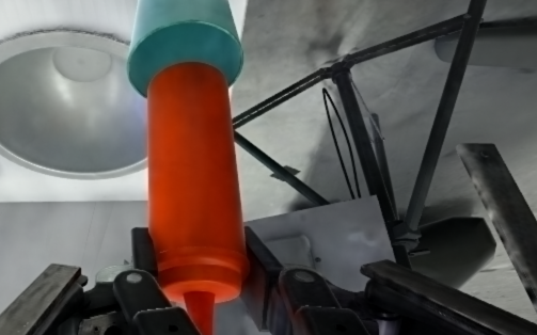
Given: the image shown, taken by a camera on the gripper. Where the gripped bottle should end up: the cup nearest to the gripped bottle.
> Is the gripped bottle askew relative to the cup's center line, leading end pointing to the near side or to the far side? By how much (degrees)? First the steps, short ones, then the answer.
Leading end at (186, 89)
50 mm back along its center line: (192, 185)
If it were straight, that would be at (191, 185)
The difference has a component of 0.6 px to the far side
At about 1.32 px/mm, that's 0.6 / 1.32 = 0.5 mm
Its rear end leans asin(0.5 / 50) = 1° that way, so its leading end points to the near side
Answer: 1° to the near side
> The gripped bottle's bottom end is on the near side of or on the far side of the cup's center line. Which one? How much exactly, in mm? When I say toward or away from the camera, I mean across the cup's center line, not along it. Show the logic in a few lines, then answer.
Leading end at (186, 89), cup at (183, 68)
Gap along the axis ≈ 1.4 mm
Pushed straight in, it lands at (186, 87)
Its miss has a component of 18.8 px to the far side
Scale that way ≈ 1.65 px/mm
Offset = 18.8 / 1.65 = 11.4 mm
Answer: 11.4 mm to the far side
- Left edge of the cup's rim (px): (129, 74)
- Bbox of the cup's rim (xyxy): [128, 23, 240, 105]
